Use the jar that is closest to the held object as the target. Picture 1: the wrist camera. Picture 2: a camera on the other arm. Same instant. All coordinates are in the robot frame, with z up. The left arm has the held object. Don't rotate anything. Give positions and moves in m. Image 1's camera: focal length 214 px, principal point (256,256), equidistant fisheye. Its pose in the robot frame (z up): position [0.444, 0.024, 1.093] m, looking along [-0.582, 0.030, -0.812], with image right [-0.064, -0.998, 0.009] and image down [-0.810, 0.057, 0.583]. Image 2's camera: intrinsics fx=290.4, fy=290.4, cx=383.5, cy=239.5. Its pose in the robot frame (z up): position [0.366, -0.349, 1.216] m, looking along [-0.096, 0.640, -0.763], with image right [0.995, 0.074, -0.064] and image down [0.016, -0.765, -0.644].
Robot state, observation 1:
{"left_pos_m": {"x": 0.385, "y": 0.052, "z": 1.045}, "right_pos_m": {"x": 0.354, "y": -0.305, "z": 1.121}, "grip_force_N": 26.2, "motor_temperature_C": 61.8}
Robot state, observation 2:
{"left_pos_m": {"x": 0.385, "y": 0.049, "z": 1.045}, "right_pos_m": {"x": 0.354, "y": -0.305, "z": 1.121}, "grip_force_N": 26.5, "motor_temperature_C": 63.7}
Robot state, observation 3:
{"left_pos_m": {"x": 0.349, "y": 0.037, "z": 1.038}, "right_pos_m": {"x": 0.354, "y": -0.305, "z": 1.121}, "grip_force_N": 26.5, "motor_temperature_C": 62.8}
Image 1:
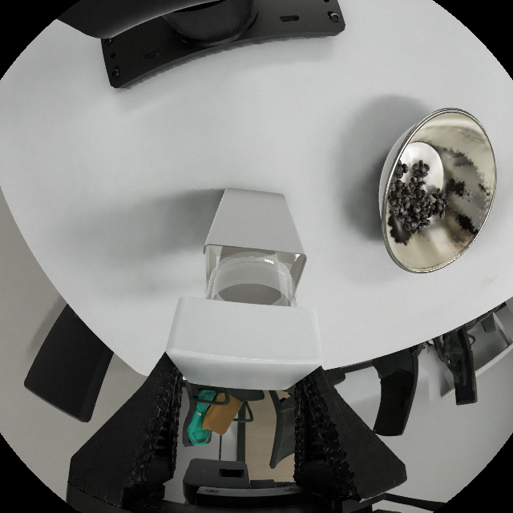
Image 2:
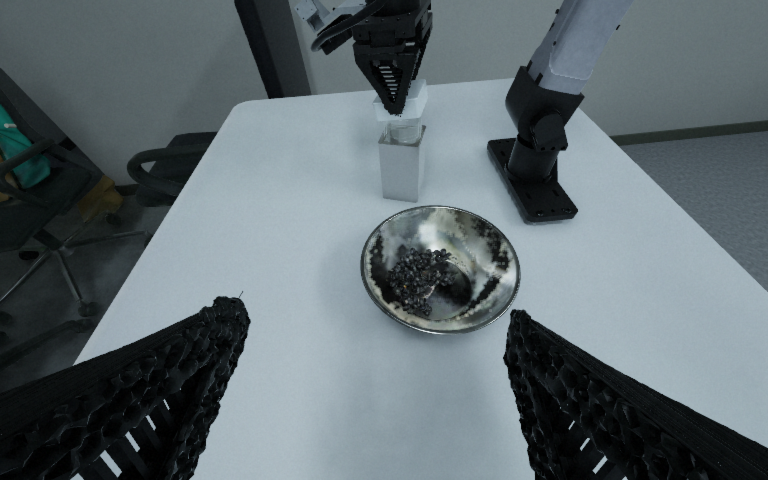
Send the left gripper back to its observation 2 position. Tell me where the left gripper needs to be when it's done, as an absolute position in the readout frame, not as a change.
{"x": 0.385, "y": 0.049, "z": 1.045}
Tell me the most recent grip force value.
26.5 N
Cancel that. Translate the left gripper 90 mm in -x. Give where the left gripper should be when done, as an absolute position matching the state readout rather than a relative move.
{"x": 0.259, "y": 0.037, "z": 1.038}
